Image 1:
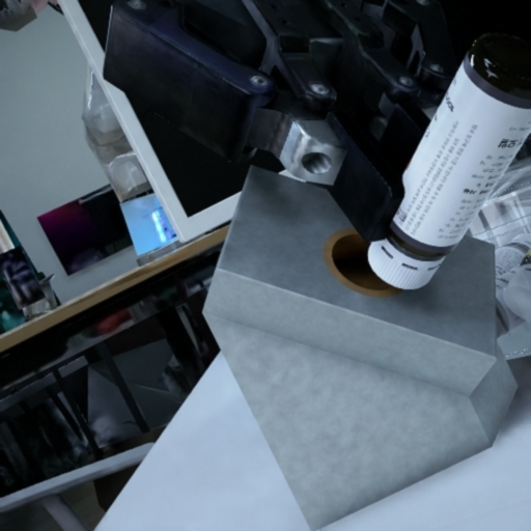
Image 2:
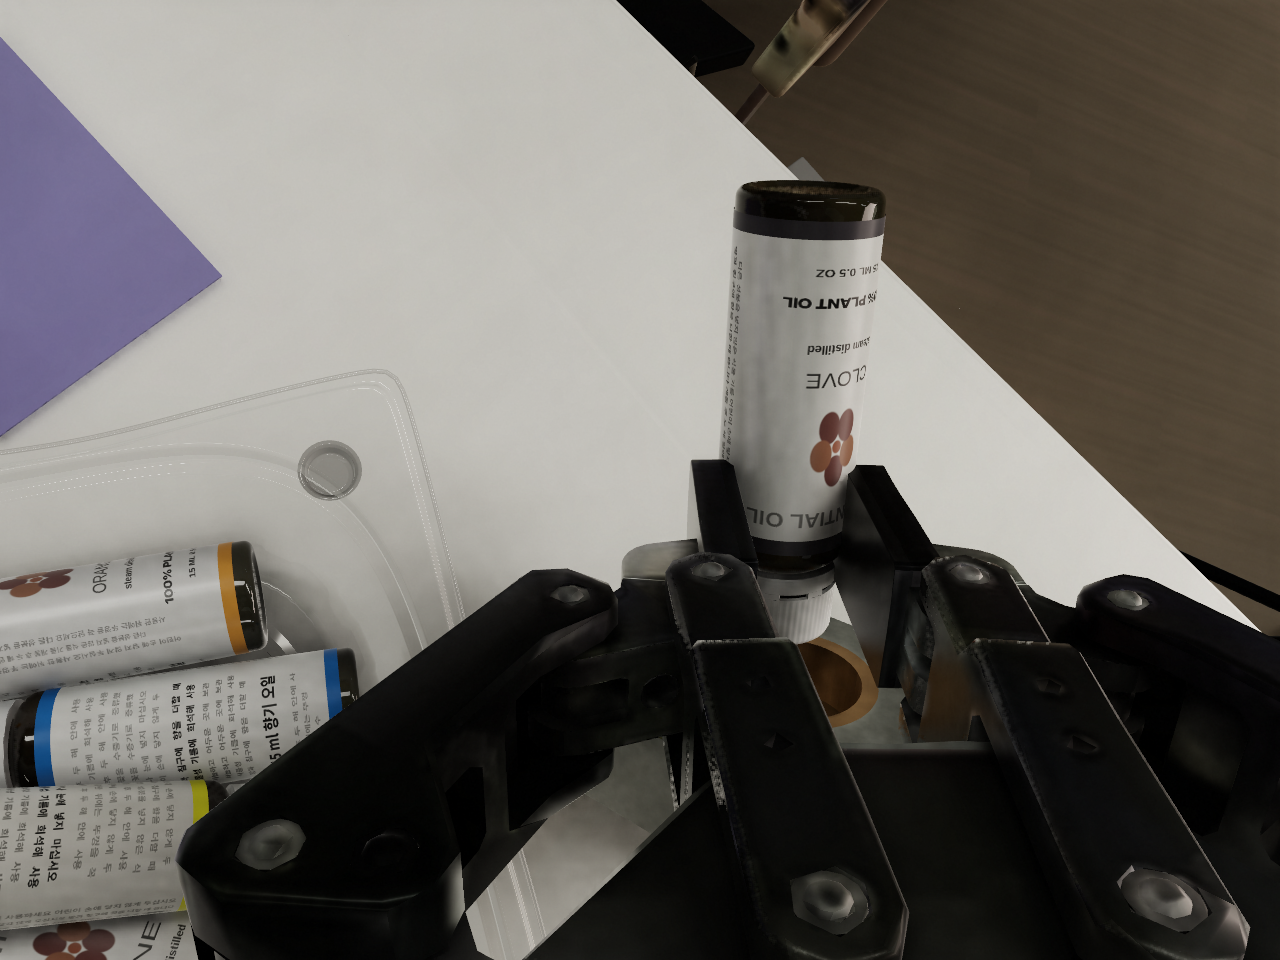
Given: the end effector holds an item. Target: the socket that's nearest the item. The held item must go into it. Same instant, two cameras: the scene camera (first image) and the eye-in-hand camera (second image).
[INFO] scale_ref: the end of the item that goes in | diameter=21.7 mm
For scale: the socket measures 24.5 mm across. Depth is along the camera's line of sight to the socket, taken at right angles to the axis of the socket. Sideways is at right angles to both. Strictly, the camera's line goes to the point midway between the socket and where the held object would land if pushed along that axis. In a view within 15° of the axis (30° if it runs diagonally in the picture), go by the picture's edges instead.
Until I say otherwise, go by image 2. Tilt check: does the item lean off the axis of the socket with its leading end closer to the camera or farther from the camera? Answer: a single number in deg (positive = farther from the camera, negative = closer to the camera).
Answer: 0

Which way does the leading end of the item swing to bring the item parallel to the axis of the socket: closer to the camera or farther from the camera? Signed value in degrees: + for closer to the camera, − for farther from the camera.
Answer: 0

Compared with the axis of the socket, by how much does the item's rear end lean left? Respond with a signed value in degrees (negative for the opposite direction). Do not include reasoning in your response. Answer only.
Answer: 1

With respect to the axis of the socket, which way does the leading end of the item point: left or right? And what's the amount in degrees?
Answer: Right, 1 deg

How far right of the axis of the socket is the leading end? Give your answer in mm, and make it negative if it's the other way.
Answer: -5.3

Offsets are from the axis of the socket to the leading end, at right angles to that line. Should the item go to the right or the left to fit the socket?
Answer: It should go to the right.

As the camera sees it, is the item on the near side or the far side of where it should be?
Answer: the far side

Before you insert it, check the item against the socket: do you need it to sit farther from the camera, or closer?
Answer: Closer
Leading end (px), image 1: (398, 264)
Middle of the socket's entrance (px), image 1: (367, 261)
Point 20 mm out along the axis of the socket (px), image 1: (389, 218)
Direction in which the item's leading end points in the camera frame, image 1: [-0.26, 0.66, 0.70]
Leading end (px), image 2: (772, 616)
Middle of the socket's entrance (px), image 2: (794, 676)
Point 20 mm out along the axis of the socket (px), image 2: (806, 581)
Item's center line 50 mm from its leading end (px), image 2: (794, 361)
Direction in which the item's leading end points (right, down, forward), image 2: [-0.02, 0.92, 0.39]
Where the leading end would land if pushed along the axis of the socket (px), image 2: (768, 648)
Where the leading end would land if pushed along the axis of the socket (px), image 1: (390, 279)
